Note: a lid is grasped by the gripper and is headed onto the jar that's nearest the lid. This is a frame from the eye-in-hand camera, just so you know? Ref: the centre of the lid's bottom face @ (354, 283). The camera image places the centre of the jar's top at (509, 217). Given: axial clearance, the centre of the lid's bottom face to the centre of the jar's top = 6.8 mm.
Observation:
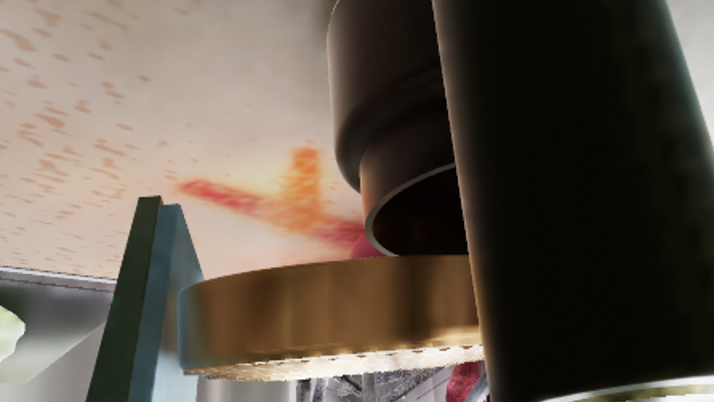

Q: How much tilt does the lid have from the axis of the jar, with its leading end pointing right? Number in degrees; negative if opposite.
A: +1
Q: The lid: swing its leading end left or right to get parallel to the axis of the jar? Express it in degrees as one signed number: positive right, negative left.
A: -1
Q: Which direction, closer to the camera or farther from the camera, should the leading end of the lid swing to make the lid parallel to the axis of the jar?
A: farther
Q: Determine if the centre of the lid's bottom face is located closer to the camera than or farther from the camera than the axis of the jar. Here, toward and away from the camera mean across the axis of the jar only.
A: farther
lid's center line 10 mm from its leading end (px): (359, 346)
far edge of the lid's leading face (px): (372, 297)
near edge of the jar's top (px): (519, 148)
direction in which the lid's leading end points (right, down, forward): [-0.08, -0.97, 0.23]
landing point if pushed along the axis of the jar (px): (351, 243)
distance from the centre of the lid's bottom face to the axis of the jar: 26 mm
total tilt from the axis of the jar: 12°
